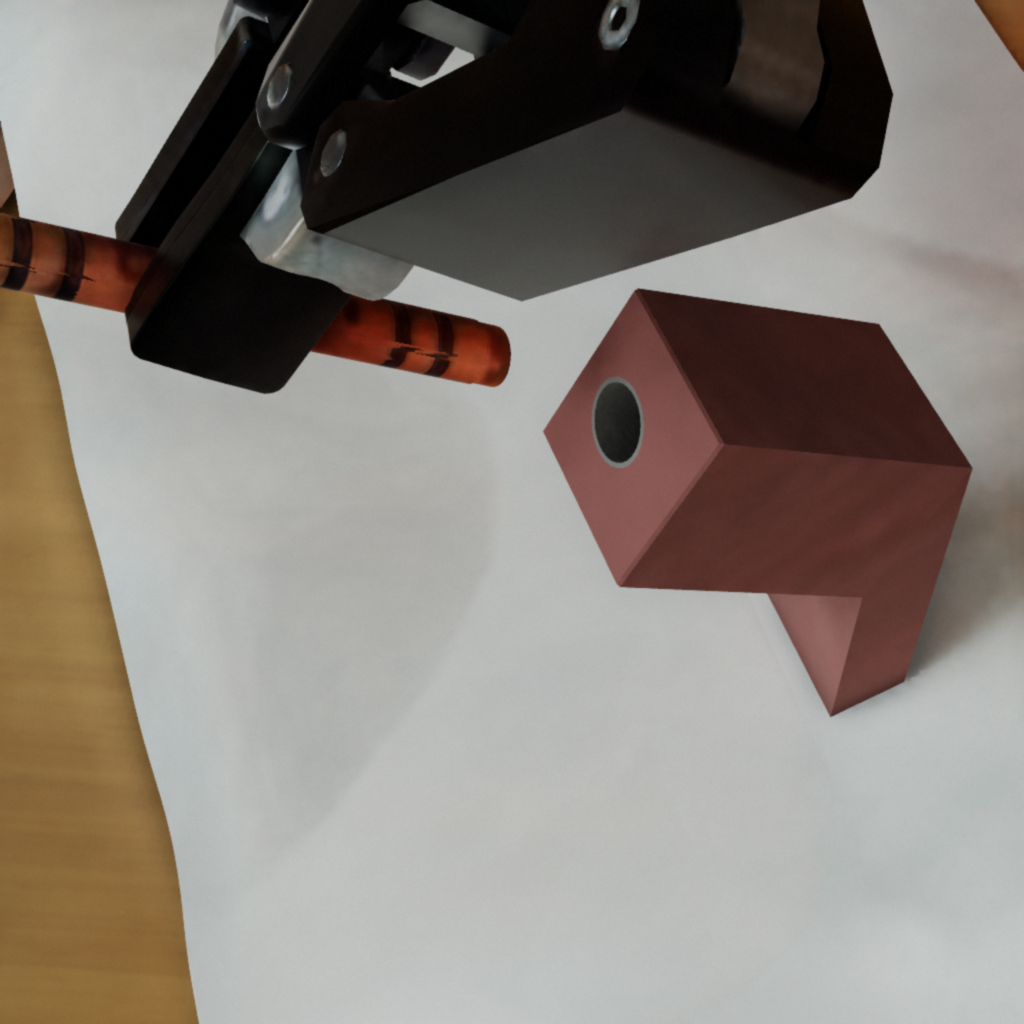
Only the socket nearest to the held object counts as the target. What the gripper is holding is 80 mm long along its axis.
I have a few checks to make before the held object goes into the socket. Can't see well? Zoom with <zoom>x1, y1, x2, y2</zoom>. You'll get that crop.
<zoom>290, 170, 690, 570</zoom>
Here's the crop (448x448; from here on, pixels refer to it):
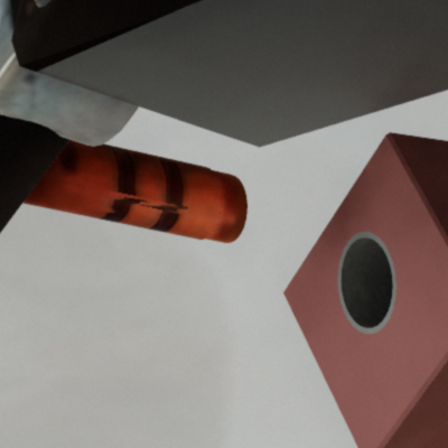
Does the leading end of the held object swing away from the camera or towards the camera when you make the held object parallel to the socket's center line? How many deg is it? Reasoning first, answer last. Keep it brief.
Leading end at (233, 209)
20 mm back along its center line: (88, 178)
If it were straight, that would be at (93, 193)
The difference has a component of 6.8 px away from the camera
At about 4.07 px/mm, that's 6.8 / 4.07 = 1.7 mm
Its tail end leans asin(1.7 / 20) = 5° that way, so its leading end points towards the camera
Answer: Away, 5°
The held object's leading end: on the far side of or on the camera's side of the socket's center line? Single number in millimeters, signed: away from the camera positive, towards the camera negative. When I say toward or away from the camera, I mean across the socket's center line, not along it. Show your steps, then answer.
Leading end at (233, 209), socket at (366, 282)
Gap along the axis ≈ 18.7 mm
Pushed straight in, it lands at (354, 224)
Its miss has a component of 18.8 px away from the camera
Scale that way ≈ 4.59 px/mm
Offset = 18.8 / 4.59 = 4.1 mm
Answer: +4.1
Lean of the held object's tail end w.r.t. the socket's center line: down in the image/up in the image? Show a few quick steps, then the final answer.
Leading end at (233, 209)
20 mm back along its center line: (88, 178)
If it were straight, that would be at (93, 193)
The difference has a component of 14.2 px up in the image
At about 8.37 px/mm, that's 14.2 / 8.37 = 1.7 mm
Its tail end leans asin(1.7 / 20) = 5° that way, so its leading end points down in the image
Answer: Up
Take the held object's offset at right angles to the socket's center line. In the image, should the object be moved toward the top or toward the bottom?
Bottom
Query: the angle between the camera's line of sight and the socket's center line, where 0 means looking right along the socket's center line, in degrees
54°
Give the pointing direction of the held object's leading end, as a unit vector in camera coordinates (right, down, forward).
[0.86, 0.15, 0.48]
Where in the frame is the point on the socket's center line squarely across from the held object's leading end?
(244, 270)
